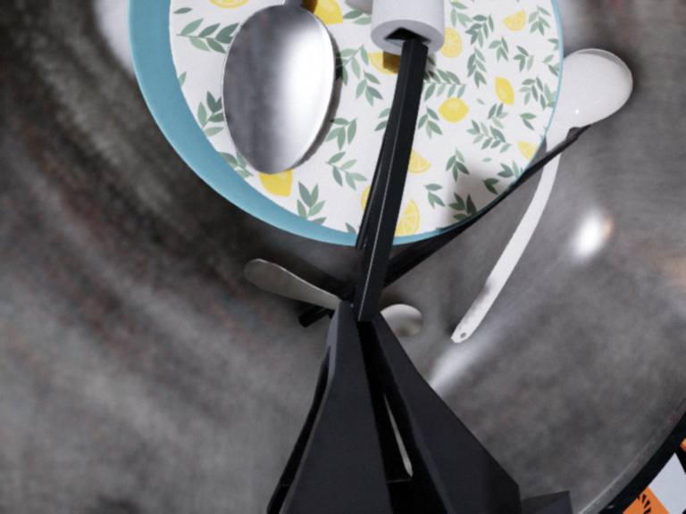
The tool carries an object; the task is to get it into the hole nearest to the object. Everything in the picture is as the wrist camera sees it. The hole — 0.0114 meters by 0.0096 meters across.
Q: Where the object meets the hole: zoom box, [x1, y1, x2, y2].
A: [360, 10, 500, 150]
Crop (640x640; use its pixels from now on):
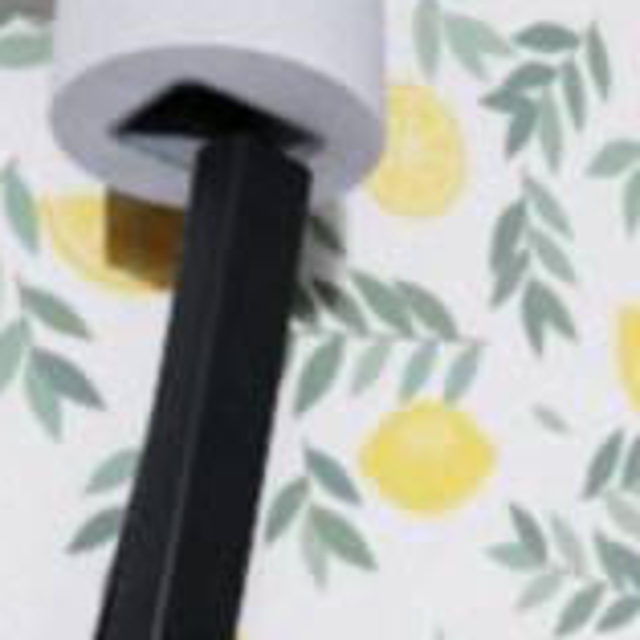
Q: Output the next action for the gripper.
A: Tilt the object's back end 6° right and 4° to the near side, pivoting on its leading end. Roll it 5° counterclockwise, as seen from its back end. Shift the object 3 mm left. Then slide it straight in.
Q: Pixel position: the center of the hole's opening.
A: (216, 136)
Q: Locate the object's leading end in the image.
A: (256, 154)
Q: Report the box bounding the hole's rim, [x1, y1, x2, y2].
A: [108, 78, 326, 188]
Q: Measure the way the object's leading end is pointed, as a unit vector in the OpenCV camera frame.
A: [0.18, -0.96, -0.23]
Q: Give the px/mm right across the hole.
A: 14.7
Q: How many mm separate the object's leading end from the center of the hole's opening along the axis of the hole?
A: 1 mm
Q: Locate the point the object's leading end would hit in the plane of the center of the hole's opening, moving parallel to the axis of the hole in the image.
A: (257, 139)
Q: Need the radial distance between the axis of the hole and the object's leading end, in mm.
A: 3 mm
